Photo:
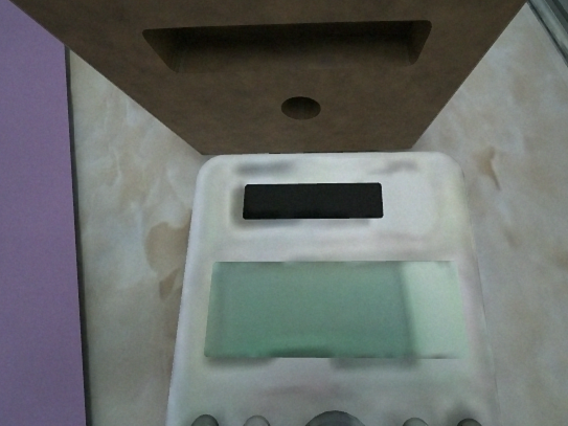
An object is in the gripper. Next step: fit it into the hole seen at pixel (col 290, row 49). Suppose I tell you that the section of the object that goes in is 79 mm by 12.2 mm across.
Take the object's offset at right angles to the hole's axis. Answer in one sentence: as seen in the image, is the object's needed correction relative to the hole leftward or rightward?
Its needed correction is leftward.
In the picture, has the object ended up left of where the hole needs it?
No
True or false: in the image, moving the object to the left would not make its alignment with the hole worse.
True
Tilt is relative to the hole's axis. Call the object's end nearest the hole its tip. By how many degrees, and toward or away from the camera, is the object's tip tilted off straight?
5 degrees, toward the camera.
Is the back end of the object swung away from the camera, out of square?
Yes
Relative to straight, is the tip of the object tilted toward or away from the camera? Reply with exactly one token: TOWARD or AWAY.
TOWARD
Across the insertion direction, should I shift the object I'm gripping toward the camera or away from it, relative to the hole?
I should shift it toward the camera.
